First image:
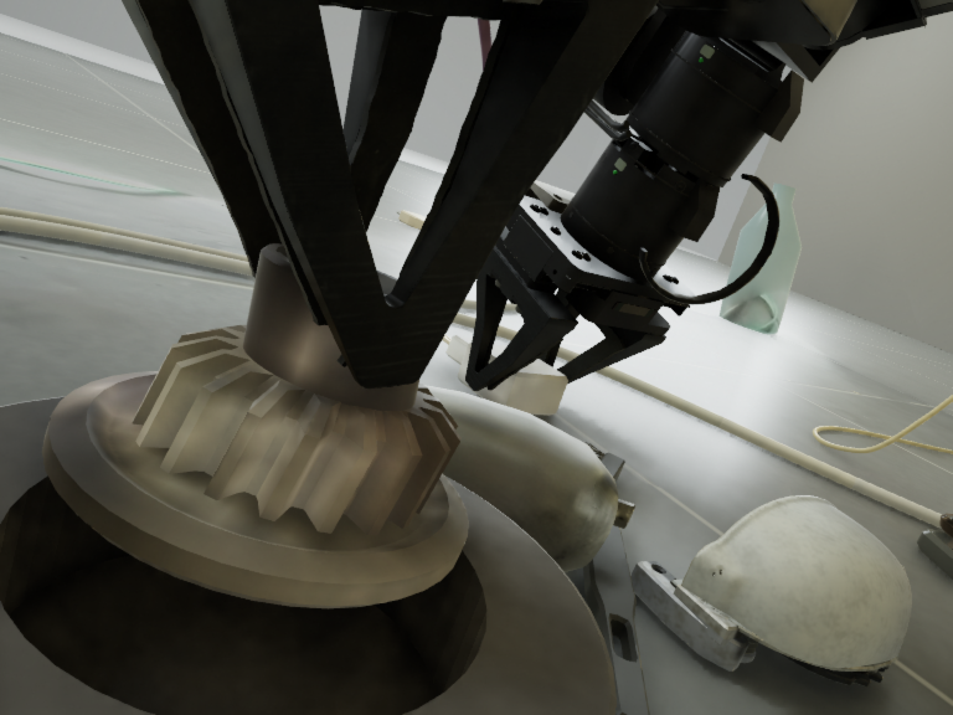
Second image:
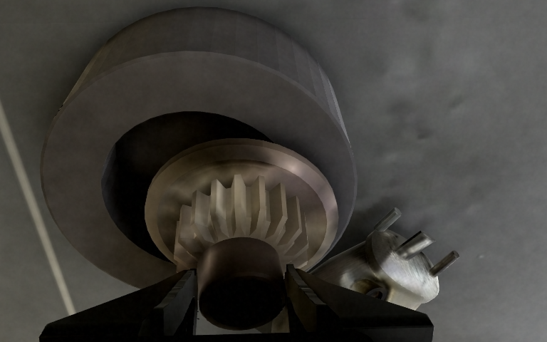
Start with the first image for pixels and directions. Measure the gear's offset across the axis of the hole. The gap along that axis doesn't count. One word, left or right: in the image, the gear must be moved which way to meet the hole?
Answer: right
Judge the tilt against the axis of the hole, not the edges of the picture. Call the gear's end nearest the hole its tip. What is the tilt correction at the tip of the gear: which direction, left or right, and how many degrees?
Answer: Right, 3.1°
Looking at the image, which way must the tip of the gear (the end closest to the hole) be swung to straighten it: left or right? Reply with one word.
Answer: right
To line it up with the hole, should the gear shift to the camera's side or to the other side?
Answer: the camera's side
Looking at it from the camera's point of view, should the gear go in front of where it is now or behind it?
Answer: front
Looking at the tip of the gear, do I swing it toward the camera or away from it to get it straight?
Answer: Away
